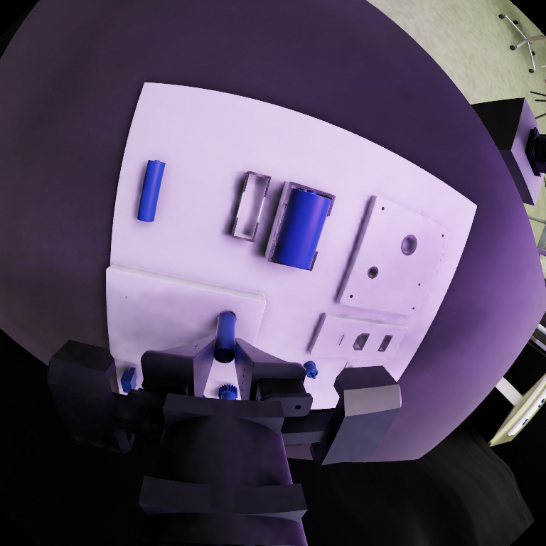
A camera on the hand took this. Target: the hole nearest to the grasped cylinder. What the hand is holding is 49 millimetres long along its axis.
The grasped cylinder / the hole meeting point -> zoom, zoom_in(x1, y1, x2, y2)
zoom_in(180, 280, 280, 380)
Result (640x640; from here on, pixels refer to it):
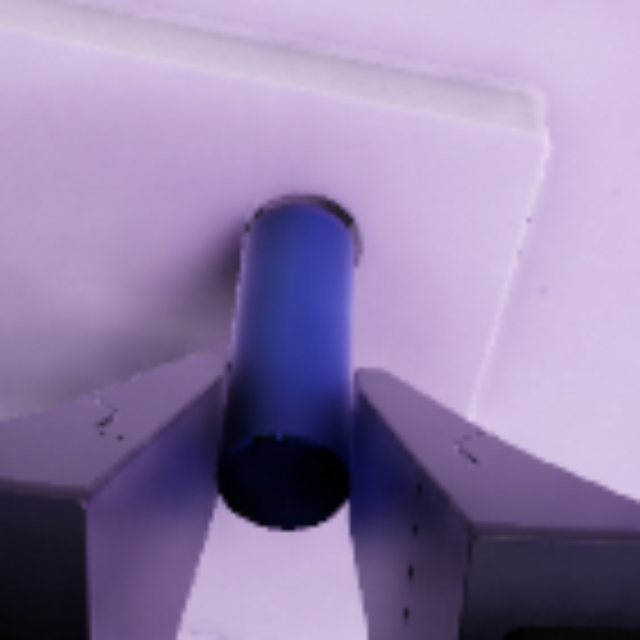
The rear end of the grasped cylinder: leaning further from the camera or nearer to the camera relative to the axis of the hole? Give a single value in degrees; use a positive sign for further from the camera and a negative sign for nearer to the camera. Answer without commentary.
3.5
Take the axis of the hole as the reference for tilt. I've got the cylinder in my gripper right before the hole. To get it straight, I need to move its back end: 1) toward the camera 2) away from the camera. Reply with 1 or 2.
1
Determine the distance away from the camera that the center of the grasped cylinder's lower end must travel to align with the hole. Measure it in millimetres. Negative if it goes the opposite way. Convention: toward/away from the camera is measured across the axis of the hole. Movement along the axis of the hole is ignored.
0.6
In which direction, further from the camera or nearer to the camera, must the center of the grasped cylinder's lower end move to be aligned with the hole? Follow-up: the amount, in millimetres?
further, 0.6 mm
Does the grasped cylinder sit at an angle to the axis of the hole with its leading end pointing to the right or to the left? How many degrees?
right, 0.8 degrees
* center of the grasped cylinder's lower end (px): [299, 248]
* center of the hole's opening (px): [302, 245]
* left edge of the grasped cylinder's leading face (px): [243, 244]
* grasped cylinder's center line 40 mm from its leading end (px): [286, 435]
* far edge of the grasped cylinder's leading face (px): [297, 292]
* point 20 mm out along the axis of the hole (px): [299, 323]
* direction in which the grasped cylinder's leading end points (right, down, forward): [-0.12, -0.41, 0.90]
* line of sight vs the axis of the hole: 31.3 degrees
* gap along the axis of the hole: 1.7 mm
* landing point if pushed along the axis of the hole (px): [299, 241]
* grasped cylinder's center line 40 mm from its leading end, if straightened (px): [292, 420]
